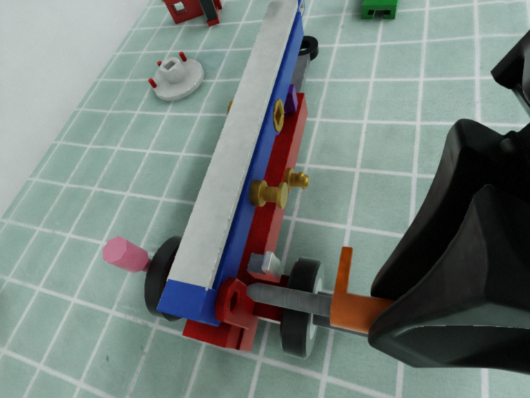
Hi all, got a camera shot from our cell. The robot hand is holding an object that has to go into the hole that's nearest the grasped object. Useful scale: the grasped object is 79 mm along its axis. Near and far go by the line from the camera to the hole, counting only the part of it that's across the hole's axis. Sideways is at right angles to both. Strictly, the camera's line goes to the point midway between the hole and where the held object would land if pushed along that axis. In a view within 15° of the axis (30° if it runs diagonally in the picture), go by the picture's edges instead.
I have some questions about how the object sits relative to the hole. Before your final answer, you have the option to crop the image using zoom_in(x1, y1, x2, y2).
zoom_in(210, 240, 320, 350)
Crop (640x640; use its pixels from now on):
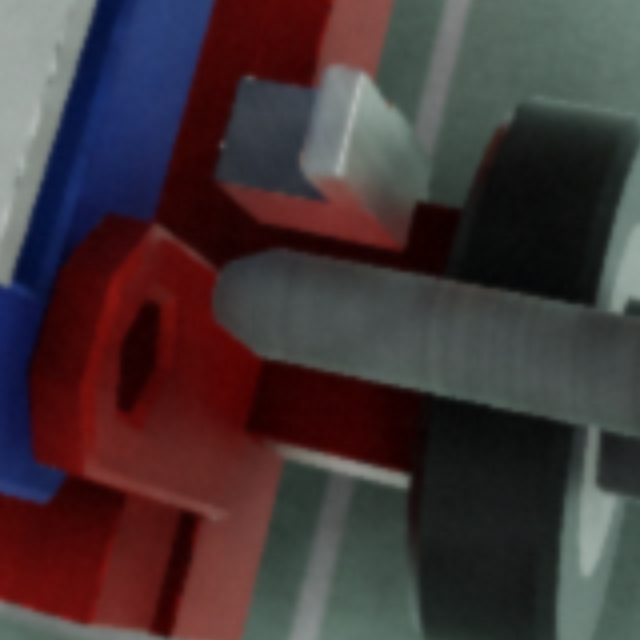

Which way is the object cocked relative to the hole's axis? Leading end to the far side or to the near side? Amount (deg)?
2 deg to the far side

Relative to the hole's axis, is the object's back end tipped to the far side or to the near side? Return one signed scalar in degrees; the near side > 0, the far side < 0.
2

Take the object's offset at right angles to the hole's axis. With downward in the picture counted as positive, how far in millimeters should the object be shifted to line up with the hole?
+5.9 mm

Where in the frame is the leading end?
(222, 292)

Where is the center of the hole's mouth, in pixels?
(147, 356)

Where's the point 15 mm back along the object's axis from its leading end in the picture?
(407, 329)

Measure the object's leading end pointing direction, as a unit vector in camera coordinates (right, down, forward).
[-0.94, -0.08, 0.34]

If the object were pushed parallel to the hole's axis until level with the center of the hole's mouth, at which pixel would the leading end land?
(157, 277)
